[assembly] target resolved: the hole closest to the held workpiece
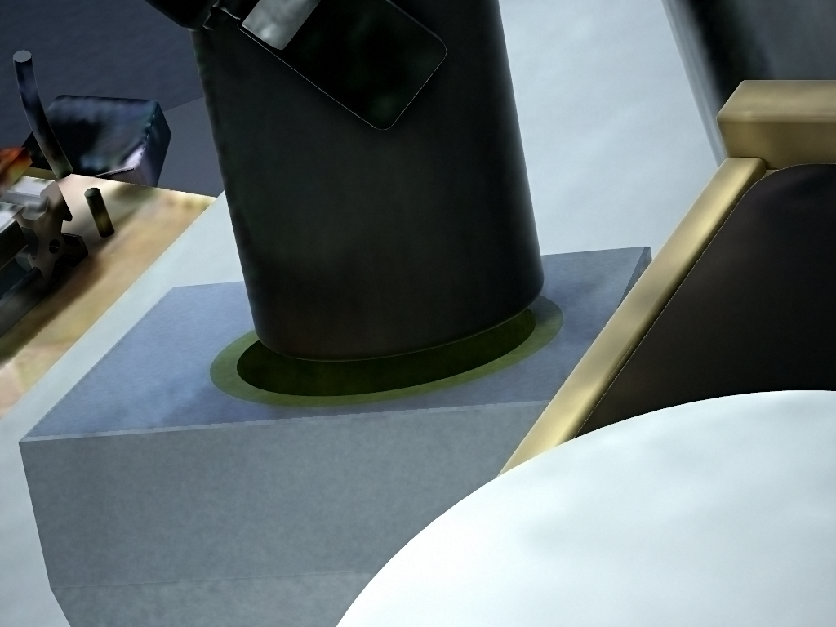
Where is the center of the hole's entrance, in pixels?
(385, 342)

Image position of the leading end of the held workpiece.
(401, 313)

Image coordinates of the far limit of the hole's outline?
(379, 298)

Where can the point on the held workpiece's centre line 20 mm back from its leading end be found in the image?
(384, 226)

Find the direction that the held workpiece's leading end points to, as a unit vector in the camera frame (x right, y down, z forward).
[0.18, 0.94, 0.30]

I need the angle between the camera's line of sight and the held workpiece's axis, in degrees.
73 degrees

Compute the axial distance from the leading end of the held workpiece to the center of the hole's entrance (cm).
0.34 cm

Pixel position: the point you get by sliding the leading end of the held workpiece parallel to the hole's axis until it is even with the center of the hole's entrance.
(404, 327)

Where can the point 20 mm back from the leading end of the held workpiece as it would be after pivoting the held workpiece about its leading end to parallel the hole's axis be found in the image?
(387, 225)

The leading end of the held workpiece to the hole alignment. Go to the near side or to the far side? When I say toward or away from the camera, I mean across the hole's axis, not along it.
Near side

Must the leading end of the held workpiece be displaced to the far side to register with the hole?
No

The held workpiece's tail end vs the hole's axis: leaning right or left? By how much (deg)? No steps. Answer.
Left, 1 degree
